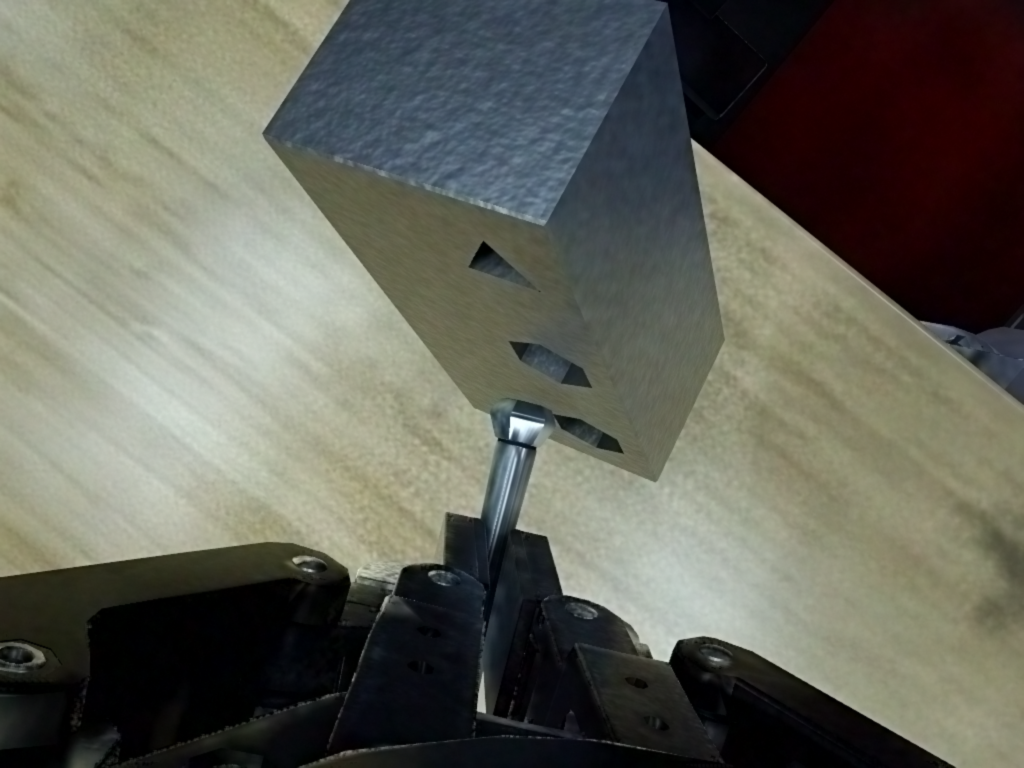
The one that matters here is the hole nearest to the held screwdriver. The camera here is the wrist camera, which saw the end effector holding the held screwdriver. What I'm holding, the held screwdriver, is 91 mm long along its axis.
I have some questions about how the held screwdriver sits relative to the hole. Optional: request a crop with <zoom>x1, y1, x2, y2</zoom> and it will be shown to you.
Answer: <zoom>370, 300, 660, 590</zoom>
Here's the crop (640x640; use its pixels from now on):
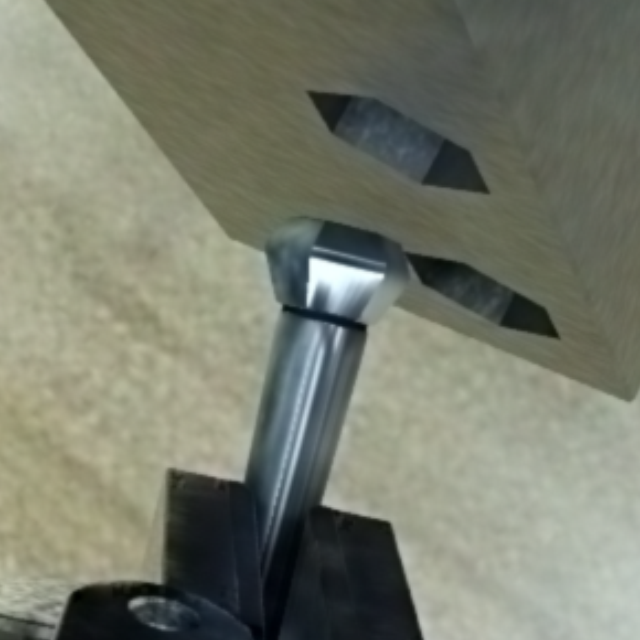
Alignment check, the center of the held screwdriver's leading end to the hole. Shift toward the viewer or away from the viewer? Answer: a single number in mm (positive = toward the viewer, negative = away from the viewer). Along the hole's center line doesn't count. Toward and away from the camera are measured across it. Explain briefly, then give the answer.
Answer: Leading end at (346, 226), hole at (398, 142)
Gap along the axis ≈ 6.9 mm
Pushed straight in, it lands at (384, 154)
Its miss has a component of 16.9 px away from the viewer
Scale that way ≈ 3.48 px/mm
Offset = 16.9 / 3.48 = 4.9 mm
Final answer: 4.9
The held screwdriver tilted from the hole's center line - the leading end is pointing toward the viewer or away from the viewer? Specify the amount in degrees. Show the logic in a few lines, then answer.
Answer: If it were straight, the held screwdriver would be seen about 76° from end-on
It's seen about 86° from end-on
Its rear end leans 86 - 76 = 10° away from the viewer, so its leading end points toward the viewer
Final answer: Toward, 10°
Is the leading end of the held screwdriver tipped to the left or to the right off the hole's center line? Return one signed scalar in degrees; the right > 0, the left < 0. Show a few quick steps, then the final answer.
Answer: Leading end at (346, 226)
20 mm back along its center line: (289, 465)
If it were straight, that would be at (232, 441)
The difference has a component of 61.4 px to the right
At about 12.44 px/mm, that's 61.4 / 12.44 = 4.9 mm
Its rear end leans asin(4.9 / 20) = 14° that way, so its leading end points to the left
Final answer: -14
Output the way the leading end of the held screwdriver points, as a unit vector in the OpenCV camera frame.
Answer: [0.23, -0.97, 0.08]
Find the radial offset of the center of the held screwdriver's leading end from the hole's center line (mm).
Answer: 4.9 mm
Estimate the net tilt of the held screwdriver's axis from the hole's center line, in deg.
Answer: 18°
